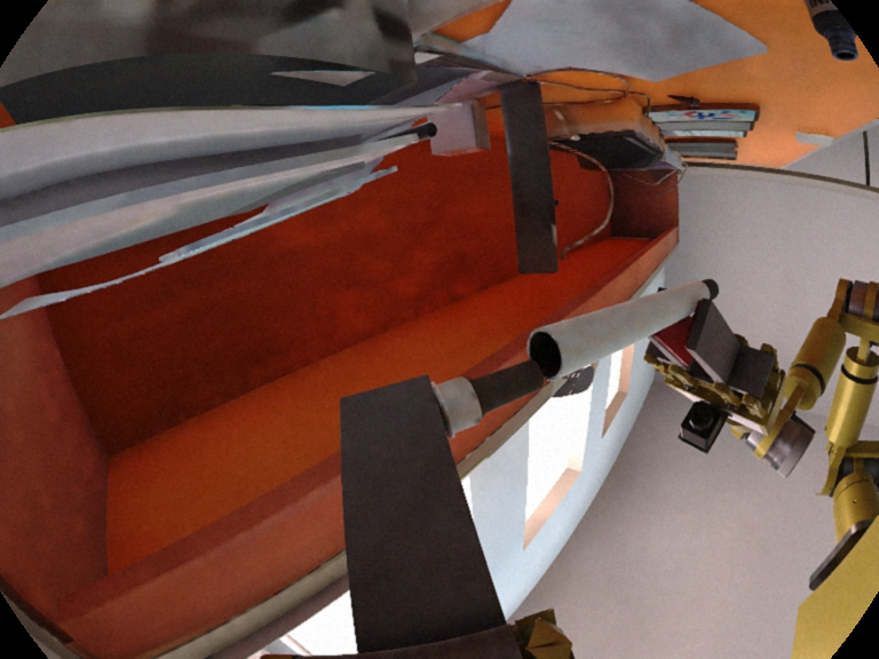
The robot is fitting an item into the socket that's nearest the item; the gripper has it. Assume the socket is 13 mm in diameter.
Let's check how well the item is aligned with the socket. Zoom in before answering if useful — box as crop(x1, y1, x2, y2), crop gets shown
crop(390, 270, 580, 460)
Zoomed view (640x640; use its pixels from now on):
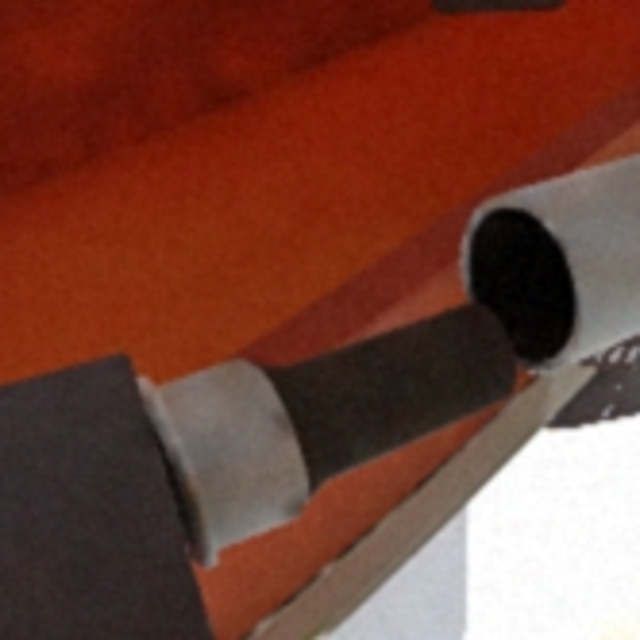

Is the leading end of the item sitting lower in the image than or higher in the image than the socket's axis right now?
Lower

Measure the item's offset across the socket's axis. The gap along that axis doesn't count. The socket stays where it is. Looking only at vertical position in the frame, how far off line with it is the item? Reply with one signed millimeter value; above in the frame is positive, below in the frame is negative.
-3.9 mm

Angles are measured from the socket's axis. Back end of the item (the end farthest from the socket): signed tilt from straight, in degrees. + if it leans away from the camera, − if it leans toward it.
13°

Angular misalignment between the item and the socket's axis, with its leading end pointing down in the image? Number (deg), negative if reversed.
-1

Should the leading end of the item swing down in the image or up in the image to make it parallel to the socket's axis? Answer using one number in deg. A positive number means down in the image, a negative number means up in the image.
1
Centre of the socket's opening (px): (518, 285)
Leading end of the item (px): (493, 347)
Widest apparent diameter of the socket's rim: 159 px
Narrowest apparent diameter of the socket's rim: 99 px
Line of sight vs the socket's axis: 51°
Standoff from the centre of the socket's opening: 4.8 mm
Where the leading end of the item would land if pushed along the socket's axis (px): (537, 329)
